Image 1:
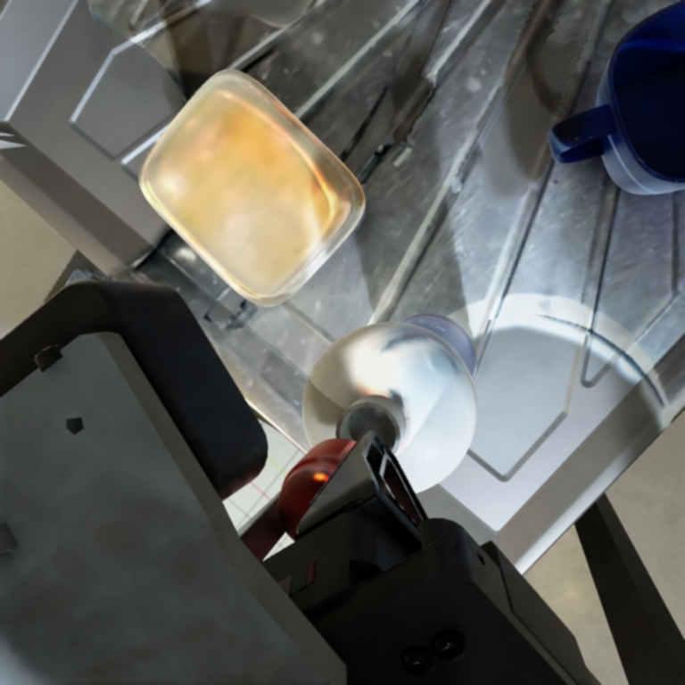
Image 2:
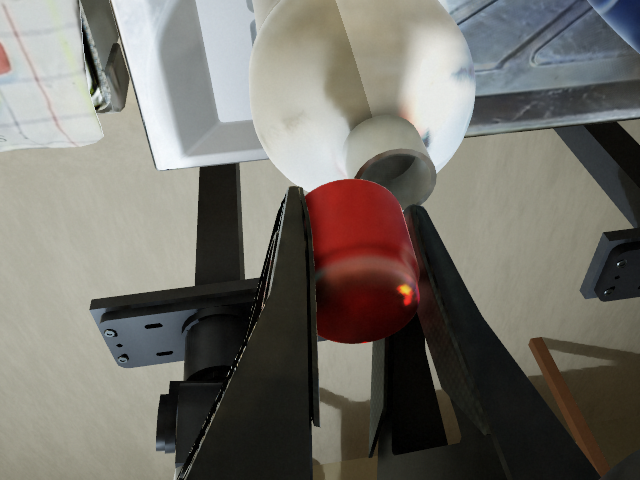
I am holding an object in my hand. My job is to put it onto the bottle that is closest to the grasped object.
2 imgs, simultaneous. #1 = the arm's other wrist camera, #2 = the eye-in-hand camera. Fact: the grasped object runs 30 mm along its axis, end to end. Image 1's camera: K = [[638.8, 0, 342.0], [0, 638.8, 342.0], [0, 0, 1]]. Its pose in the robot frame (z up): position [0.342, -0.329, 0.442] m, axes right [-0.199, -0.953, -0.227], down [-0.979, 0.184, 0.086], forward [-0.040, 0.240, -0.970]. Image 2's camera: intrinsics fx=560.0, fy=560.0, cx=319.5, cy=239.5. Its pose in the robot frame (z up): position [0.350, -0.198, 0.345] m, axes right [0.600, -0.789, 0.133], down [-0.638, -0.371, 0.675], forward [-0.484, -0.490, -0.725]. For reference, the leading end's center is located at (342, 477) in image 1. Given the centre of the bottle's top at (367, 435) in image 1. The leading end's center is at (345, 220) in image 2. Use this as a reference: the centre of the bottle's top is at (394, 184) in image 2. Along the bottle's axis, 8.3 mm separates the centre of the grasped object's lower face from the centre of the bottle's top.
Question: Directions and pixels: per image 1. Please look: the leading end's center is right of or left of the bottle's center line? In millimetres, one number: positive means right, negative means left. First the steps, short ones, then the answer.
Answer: Leading end at (342, 477), bottle at (367, 435)
Gap along the axis ≈ 8.3 mm
Pushed straight on, it lands at (348, 470)
Its miss has a component of 19.4 px left
Scale that way ≈ 2.87 px/mm
Offset = 19.4 / 2.87 = 6.8 mm
=> -6.8
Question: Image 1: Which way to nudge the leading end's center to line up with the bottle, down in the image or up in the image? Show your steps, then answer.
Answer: Leading end at (342, 477), bottle at (367, 435)
Gap along the axis ≈ 8.3 mm
Pushed straight on, it lands at (348, 470)
Its miss has a component of 36.9 px down in the image
Scale that way ≈ 2.87 px/mm
Offset = 36.9 / 2.87 = 12.9 mm
=> up
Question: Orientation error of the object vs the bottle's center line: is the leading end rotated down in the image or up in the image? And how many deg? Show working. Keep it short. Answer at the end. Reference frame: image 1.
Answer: Leading end at (342, 477)
10 mm back along its center line: (335, 488)
If it were straight, that would be at (335, 487)
The difference has a component of 1.4 px down in the image
At about 3.09 px/mm, that's 1.4 / 3.09 = 0.5 mm
Its tail end leans asin(0.5 / 10) = 3° that way, so its leading end points up in the image
=> up, 3°
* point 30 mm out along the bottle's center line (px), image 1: (348, 458)
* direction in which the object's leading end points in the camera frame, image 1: [0.24, -0.13, 0.96]
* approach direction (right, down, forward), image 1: [0.23, -0.09, 0.97]
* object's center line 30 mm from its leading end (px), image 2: (362, 314)
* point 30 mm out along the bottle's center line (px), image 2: (425, 267)
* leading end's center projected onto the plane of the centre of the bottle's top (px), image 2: (340, 199)
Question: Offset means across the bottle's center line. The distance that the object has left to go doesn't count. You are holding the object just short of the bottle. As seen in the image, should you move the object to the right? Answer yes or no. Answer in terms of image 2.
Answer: Yes
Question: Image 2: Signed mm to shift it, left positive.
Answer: -14.5 mm
